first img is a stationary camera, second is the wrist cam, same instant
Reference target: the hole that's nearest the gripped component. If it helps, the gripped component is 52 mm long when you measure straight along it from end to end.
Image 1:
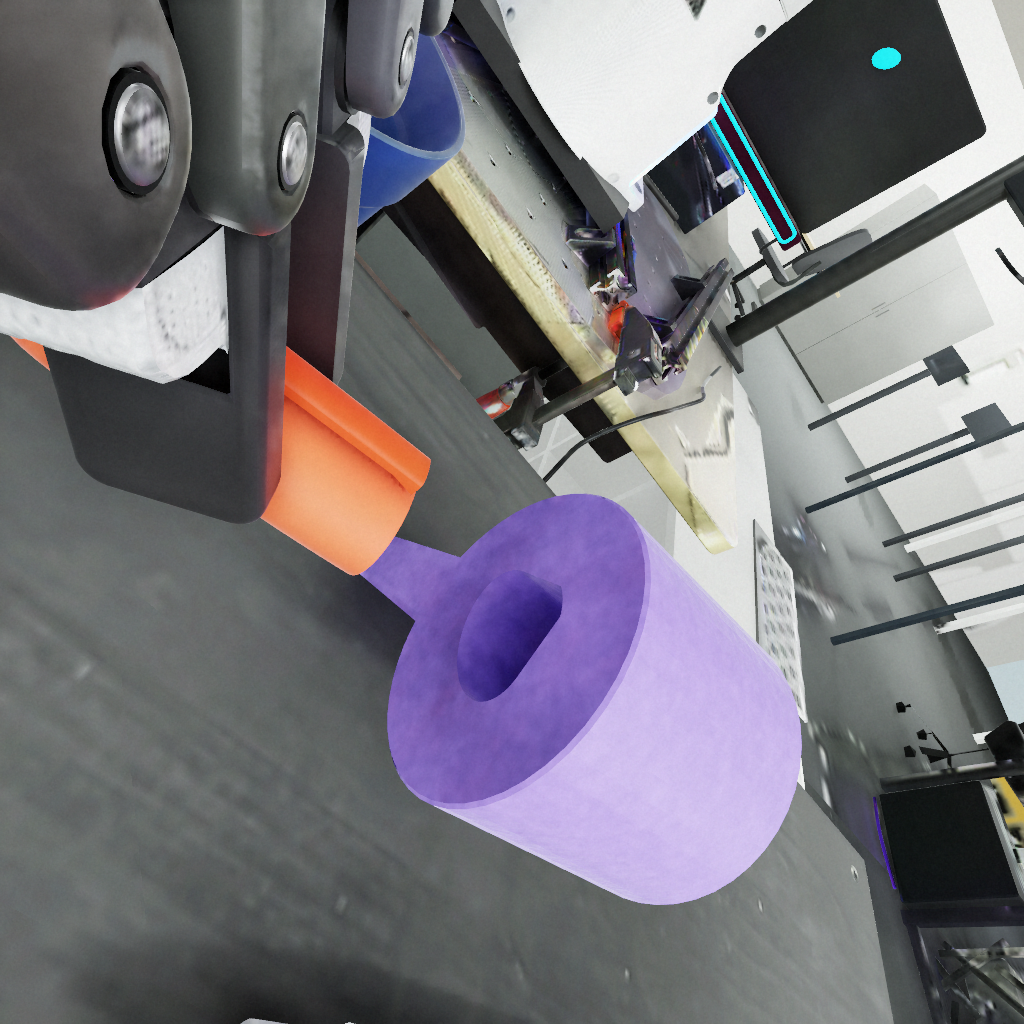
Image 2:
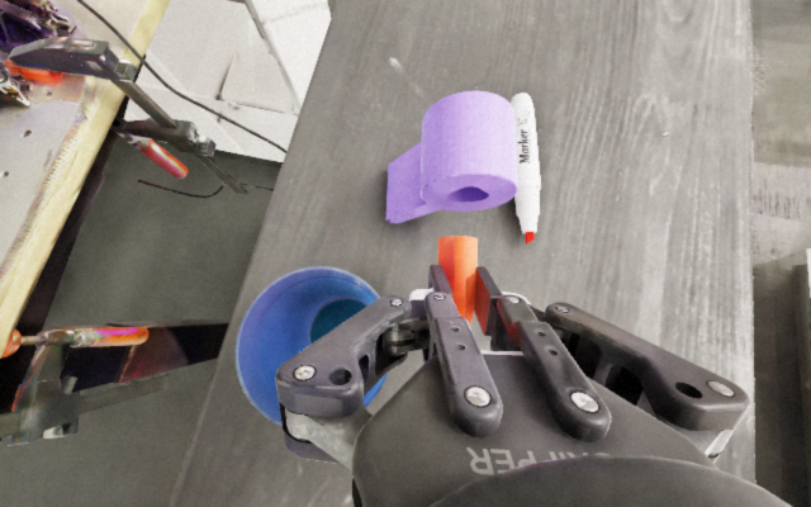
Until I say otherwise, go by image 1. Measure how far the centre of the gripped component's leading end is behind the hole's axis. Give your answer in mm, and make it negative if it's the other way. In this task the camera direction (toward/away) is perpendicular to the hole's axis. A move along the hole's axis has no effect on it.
4
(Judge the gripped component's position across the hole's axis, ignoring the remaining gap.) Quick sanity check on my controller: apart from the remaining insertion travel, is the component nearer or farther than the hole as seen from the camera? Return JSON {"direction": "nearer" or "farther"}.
{"direction": "farther"}
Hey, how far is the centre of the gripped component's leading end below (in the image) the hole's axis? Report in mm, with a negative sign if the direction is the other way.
-4
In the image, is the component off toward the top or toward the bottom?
Top
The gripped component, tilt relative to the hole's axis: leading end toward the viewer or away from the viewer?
Toward
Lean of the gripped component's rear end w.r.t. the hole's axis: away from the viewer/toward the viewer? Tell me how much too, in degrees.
Away, 2°
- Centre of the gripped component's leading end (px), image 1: [386, 513]
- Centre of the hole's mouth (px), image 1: [501, 628]
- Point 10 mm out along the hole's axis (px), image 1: [459, 597]
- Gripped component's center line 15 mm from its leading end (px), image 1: [302, 453]
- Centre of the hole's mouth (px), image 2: [467, 195]
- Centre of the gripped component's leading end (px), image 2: [457, 238]
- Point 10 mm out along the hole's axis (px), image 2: [467, 211]
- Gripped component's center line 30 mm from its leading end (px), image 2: [457, 290]
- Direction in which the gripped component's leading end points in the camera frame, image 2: [0.04, -0.99, 0.14]
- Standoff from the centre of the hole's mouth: 26 mm
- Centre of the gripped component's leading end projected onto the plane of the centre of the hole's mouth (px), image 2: [457, 195]
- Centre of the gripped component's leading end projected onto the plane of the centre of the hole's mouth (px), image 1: [503, 601]
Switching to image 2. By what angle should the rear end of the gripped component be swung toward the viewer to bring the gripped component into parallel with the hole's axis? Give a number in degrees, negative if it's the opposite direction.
3
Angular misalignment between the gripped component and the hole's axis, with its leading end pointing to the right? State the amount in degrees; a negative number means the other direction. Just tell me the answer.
1
